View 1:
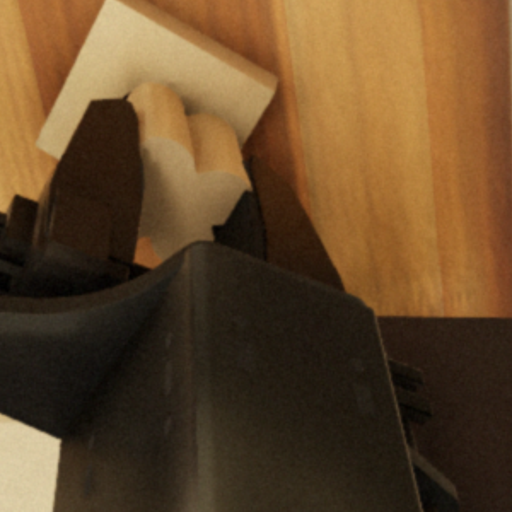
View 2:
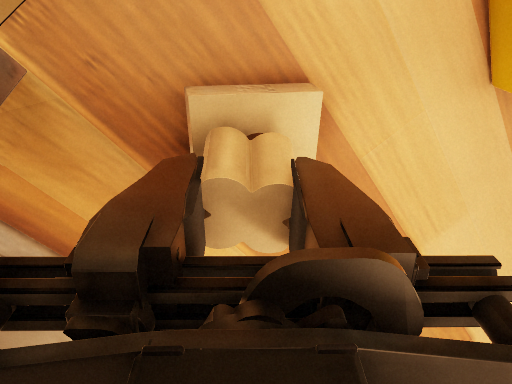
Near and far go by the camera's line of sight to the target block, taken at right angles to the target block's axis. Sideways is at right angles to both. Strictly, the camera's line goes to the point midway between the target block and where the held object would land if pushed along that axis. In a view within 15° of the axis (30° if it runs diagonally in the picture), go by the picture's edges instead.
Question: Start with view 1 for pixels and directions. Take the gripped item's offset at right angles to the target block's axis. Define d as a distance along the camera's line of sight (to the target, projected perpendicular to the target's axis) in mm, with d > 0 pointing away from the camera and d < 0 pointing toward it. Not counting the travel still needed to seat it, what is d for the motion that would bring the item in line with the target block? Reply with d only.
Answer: -1
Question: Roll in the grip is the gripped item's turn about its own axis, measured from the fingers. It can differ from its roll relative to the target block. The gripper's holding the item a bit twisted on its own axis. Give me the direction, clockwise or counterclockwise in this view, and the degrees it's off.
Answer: Clockwise, 7°
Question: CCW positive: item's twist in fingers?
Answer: -7°
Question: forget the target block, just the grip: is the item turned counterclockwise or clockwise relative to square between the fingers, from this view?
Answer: clockwise
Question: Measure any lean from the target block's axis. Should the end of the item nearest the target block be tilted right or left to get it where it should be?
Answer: right
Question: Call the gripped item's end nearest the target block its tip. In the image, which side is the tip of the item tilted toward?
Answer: Left
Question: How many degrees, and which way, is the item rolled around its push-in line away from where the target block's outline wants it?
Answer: 7° clockwise.
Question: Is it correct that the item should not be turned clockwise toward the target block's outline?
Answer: Yes
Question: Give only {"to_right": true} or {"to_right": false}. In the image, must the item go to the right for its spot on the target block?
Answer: {"to_right": false}
